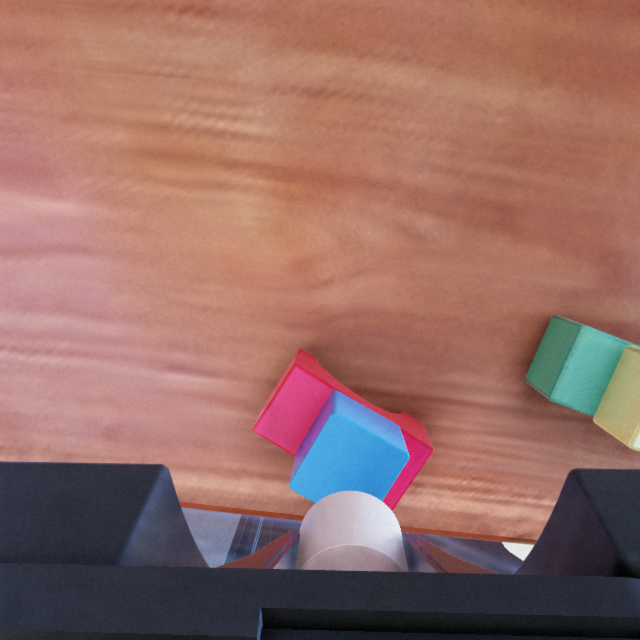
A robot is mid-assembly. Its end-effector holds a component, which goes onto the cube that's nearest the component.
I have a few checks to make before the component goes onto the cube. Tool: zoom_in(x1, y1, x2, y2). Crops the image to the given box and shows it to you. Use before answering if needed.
zoom_in(210, 340, 510, 640)
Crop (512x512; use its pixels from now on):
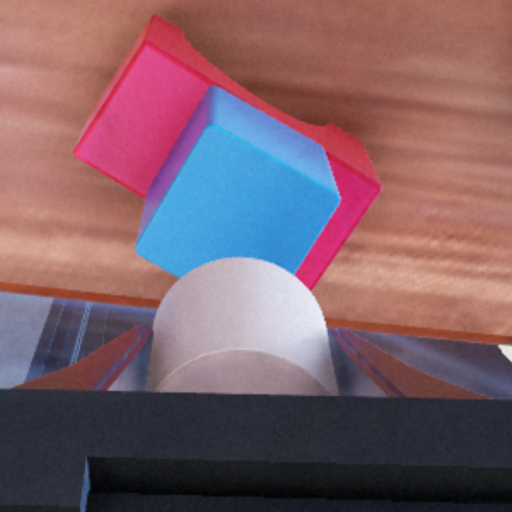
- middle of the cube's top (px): (236, 224)
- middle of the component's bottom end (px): (239, 339)
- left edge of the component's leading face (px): (152, 341)
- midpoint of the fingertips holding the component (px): (233, 350)
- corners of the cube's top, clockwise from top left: (209, 120), (344, 196), (263, 326), (130, 252)
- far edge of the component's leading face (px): (242, 421)
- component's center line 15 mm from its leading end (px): (240, 389)
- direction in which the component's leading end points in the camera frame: [0.04, -0.13, 0.99]
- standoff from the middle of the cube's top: 26 mm
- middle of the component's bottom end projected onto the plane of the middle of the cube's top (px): (236, 271)
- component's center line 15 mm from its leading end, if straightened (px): (241, 390)
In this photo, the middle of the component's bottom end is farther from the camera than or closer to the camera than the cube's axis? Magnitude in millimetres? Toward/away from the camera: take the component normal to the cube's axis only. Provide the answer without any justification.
farther, 9 mm
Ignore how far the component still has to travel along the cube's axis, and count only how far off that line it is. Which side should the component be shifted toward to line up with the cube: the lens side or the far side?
the lens side
